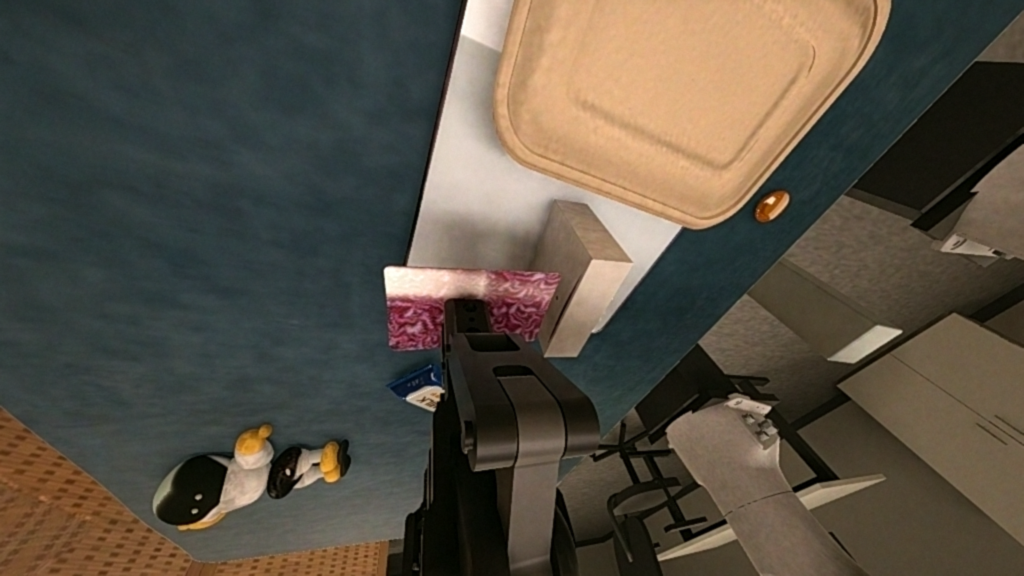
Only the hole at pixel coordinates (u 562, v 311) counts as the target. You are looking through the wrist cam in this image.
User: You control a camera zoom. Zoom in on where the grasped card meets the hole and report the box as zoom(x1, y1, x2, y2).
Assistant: zoom(300, 70, 700, 470)
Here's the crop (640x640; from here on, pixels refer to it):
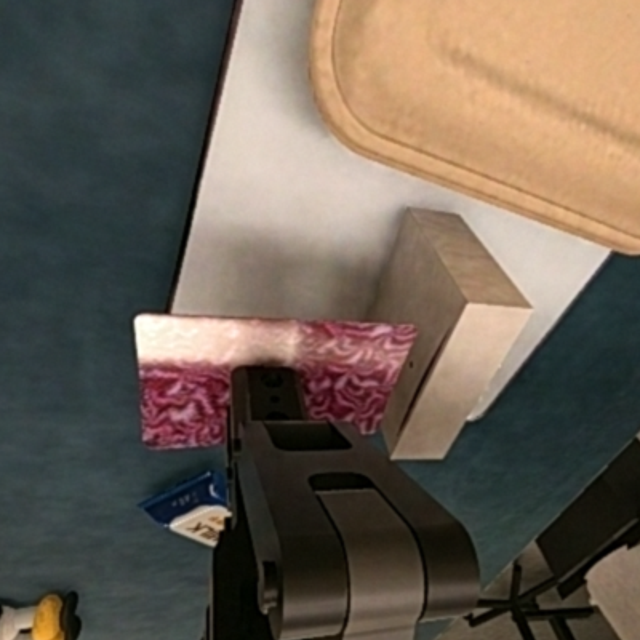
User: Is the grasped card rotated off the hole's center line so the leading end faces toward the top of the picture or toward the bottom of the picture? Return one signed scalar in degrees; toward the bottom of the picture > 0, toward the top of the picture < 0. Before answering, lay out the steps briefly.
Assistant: Leading end at (395, 383)
50 mm back along its center line: (259, 384)
If it were straight, that would be at (259, 378)
The difference has a component of 5.6 px toward the bottom of the picture
At about 2.96 px/mm, that's 5.6 / 2.96 = 1.9 mm
Its tail end leans asin(1.9 / 50) = 2° that way, so its leading end points toward the top of the picture
Final answer: -2
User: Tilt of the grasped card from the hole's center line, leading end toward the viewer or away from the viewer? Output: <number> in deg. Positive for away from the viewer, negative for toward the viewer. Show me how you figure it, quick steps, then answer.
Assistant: If it were straight, the grasped card would be seen about 66° from end-on
It's seen about 66° from end-on
Its tail end leans 66 - 66 = 0°
Final answer: 0
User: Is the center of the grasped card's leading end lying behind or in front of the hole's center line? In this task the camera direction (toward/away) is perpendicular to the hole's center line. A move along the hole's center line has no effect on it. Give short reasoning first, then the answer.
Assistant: Leading end at (395, 383), hole at (420, 386)
Gap along the axis ≈ 19.8 mm
Pushed straight in, it lands at (443, 385)
Its miss has a component of 23.1 px toward the viewer
Scale that way ≈ 1.19 px/mm
Offset = 23.1 / 1.19 = 19.4 mm
Final answer: in front
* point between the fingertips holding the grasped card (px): (262, 408)
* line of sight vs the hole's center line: 63°
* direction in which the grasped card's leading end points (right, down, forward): [0.96, 0.02, 0.29]
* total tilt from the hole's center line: 2°
